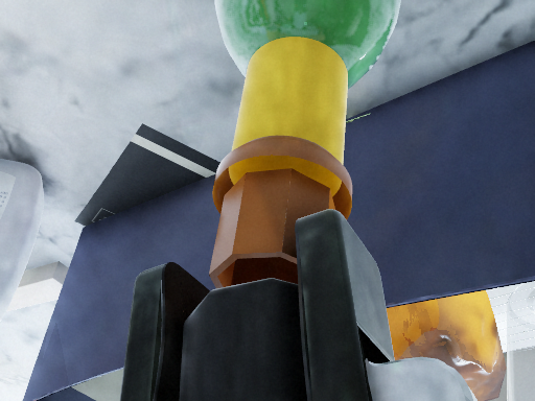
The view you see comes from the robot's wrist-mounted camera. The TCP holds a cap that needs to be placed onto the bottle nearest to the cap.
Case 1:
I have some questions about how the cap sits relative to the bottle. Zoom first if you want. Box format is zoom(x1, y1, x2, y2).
zoom(120, 121, 400, 401)
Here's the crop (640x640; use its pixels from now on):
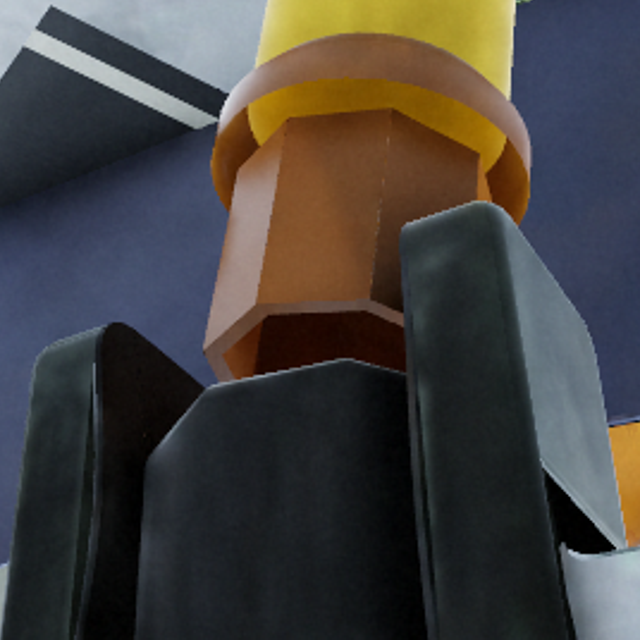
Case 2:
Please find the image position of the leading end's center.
[329, 447]
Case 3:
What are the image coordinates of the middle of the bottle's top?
[345, 376]
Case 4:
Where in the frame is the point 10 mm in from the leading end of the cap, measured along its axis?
[335, 574]
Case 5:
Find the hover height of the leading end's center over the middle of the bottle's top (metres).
0.0062 m
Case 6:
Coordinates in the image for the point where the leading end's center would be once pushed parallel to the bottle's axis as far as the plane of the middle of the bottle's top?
[339, 375]
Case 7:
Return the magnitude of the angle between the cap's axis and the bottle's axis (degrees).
9°
